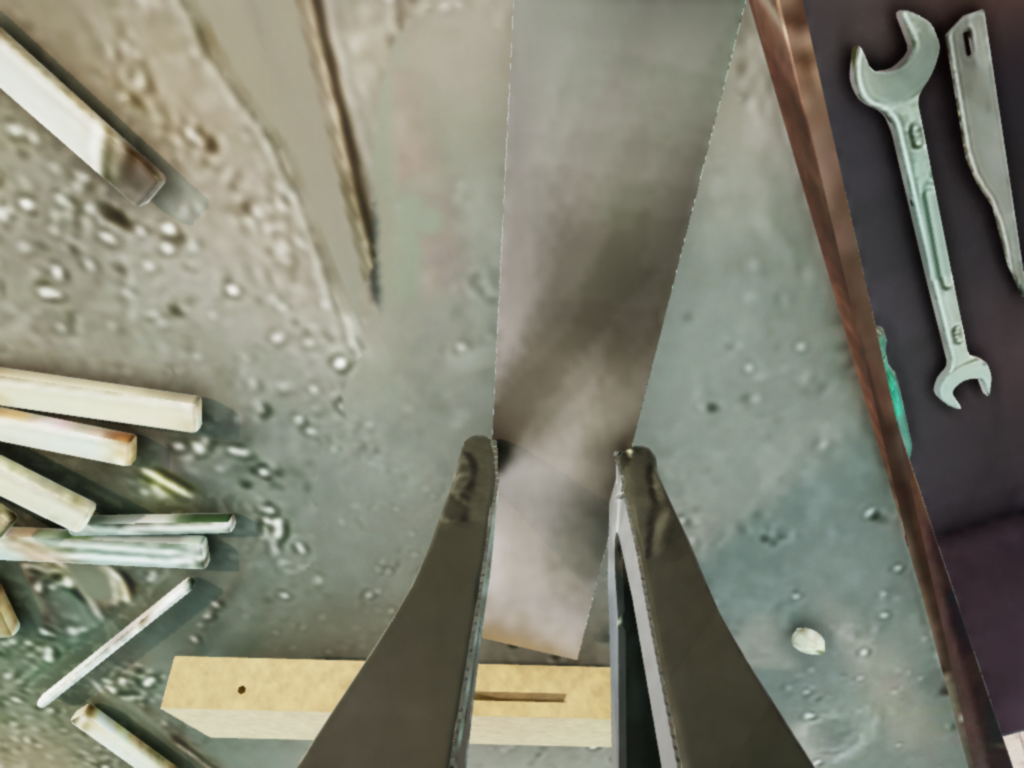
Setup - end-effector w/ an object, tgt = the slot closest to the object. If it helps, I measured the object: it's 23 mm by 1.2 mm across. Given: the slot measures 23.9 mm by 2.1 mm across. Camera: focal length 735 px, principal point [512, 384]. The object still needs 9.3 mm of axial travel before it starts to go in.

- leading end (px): [529, 647]
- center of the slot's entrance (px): [517, 696]
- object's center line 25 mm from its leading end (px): [537, 593]
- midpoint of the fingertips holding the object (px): [557, 456]
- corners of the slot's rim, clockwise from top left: [468, 691], [567, 693], [567, 702], [467, 700]
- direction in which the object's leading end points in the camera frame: [-0.05, 0.71, 0.70]
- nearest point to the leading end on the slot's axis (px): [519, 687]
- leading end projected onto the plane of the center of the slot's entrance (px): [527, 657]
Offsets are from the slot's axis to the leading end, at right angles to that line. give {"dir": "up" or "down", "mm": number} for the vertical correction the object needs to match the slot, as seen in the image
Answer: {"dir": "down", "mm": 9.2}
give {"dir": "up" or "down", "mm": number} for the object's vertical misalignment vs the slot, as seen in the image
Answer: {"dir": "up", "mm": 9.2}
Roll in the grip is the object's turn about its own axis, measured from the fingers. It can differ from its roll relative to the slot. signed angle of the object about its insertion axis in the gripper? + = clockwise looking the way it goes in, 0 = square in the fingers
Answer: +9°
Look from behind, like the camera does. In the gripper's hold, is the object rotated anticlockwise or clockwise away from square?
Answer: It's rotated clockwise by 9 degrees.
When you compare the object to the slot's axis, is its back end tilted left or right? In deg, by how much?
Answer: 1° right
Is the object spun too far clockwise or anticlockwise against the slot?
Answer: clockwise
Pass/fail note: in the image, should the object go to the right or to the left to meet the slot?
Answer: To the left
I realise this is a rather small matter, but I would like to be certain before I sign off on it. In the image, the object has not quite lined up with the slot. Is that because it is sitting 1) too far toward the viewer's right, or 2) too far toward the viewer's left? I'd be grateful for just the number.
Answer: 1
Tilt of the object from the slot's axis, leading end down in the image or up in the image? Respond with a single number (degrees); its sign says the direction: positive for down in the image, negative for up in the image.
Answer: 10
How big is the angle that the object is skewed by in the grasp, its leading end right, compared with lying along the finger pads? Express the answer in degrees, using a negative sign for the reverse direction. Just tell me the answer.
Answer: 0
